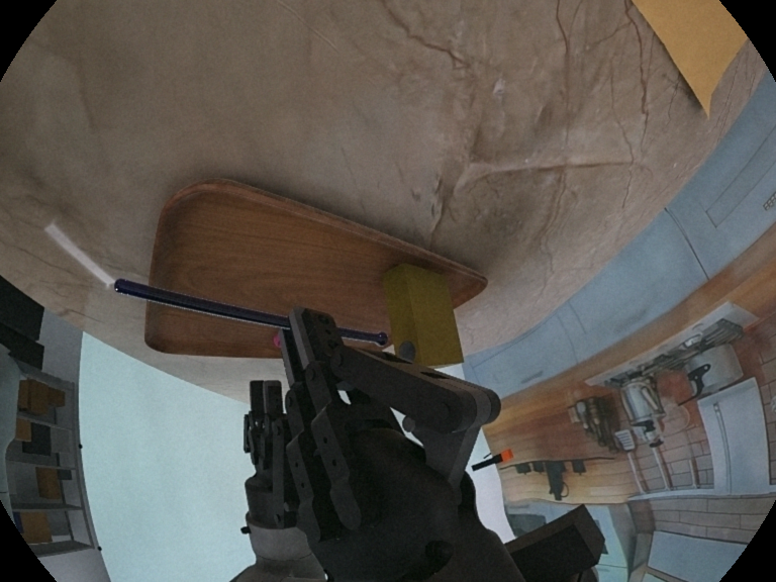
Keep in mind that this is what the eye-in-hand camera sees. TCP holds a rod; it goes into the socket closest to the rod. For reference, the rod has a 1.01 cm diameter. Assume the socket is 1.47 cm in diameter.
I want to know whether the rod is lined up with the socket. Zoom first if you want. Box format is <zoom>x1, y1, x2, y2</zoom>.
<zoom>330, 300, 440, 410</zoom>
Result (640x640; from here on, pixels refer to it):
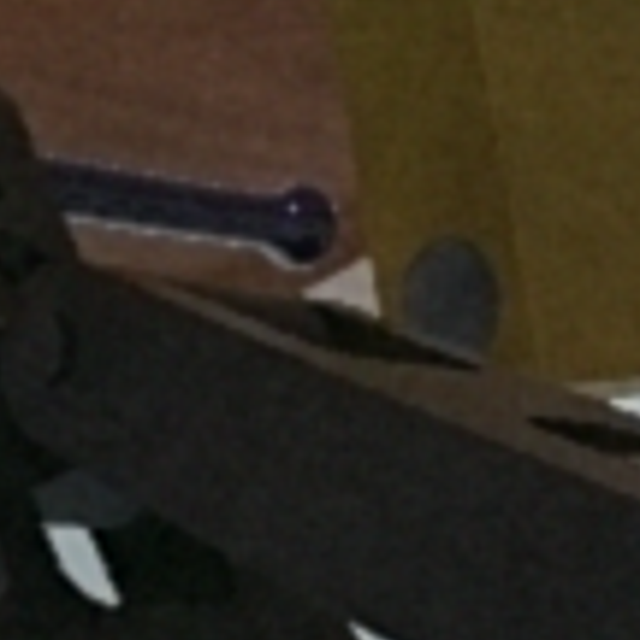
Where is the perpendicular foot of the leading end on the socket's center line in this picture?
x=339, y=303
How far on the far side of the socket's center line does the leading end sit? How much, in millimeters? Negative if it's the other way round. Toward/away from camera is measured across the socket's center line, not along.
2.7
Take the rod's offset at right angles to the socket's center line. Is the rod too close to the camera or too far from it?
Too far
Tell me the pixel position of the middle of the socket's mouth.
x=449, y=301
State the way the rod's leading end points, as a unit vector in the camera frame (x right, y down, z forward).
[0.67, 0.22, 0.71]
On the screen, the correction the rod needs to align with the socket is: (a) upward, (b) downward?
(b) downward
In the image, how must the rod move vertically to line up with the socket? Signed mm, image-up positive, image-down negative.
-8.6 mm
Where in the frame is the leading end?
x=322, y=229
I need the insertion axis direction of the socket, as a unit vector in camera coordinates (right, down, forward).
[0.69, 0.14, 0.71]
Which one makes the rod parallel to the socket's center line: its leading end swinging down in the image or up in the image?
up
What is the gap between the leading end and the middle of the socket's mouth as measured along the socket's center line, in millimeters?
19.5
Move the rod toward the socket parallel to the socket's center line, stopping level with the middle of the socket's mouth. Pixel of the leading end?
x=432, y=232
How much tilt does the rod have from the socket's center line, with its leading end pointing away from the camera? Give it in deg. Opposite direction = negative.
1
